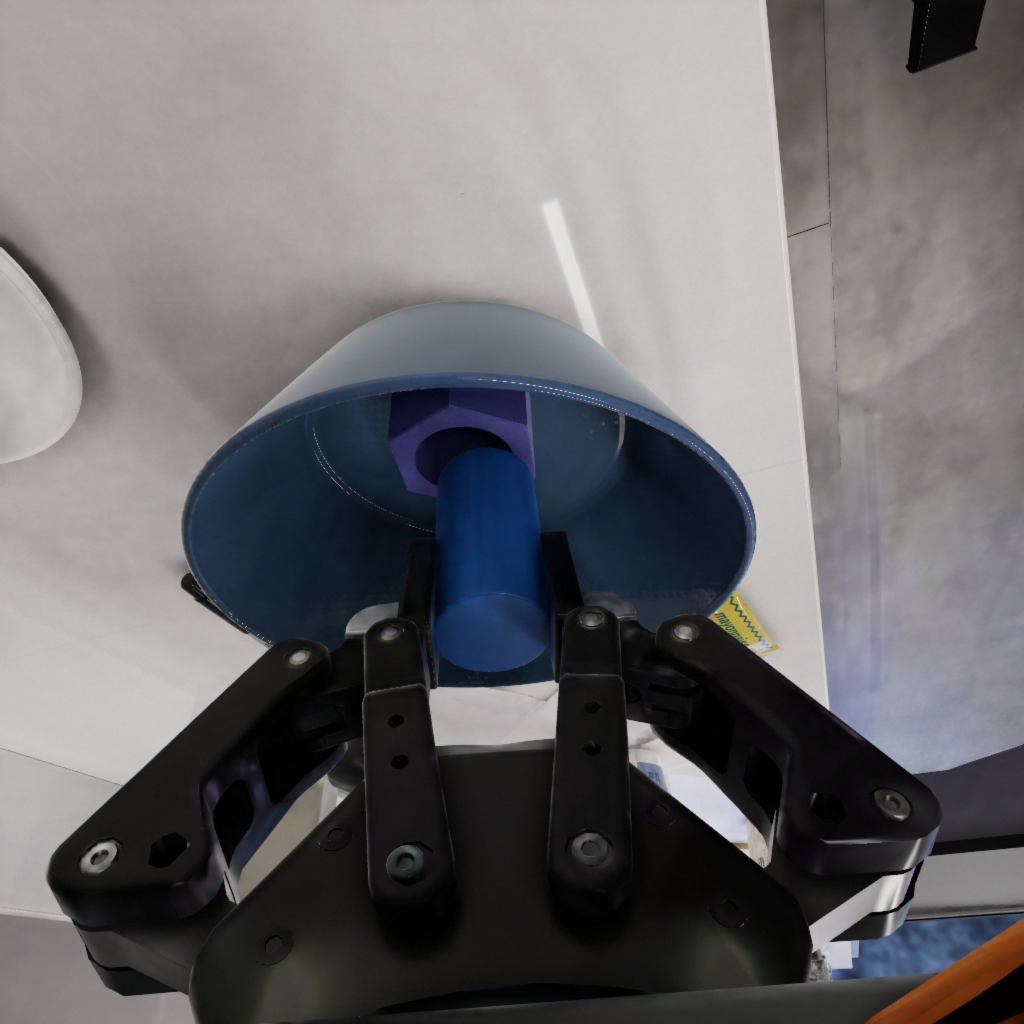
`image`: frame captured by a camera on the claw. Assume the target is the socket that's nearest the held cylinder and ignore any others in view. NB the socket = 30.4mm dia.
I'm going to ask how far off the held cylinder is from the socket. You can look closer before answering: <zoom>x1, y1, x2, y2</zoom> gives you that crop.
<zoom>260, 300, 650, 690</zoom>
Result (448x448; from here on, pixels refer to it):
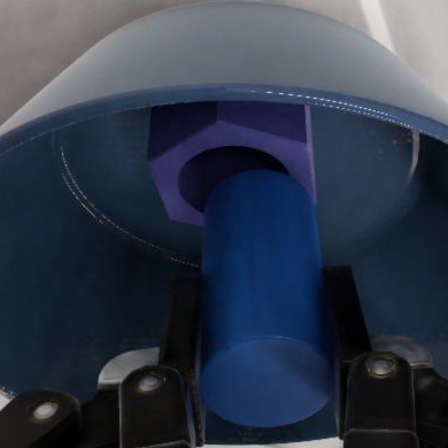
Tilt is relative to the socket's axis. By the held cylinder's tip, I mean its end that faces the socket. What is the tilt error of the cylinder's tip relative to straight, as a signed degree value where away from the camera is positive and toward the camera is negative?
+14°
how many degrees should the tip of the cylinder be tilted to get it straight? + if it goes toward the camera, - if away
+14°
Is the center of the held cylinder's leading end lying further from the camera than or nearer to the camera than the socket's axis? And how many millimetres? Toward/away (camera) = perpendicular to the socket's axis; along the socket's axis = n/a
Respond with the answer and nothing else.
further, 5.4 mm
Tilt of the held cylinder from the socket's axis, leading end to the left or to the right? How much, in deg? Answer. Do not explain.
left, 1°
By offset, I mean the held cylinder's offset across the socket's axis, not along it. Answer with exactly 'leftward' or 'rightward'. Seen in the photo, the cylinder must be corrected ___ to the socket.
leftward
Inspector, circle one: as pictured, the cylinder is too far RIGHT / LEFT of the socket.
Right
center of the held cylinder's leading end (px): [259, 214]
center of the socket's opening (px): [234, 184]
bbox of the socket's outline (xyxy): [177, 146, 291, 219]
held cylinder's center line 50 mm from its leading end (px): [266, 351]
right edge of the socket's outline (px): [291, 184]
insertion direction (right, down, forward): [-0.03, -0.81, 0.59]
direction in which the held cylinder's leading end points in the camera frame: [-0.06, -0.64, 0.77]
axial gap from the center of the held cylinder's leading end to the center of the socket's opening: 5.8 mm
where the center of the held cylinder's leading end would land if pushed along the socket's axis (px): [259, 197]
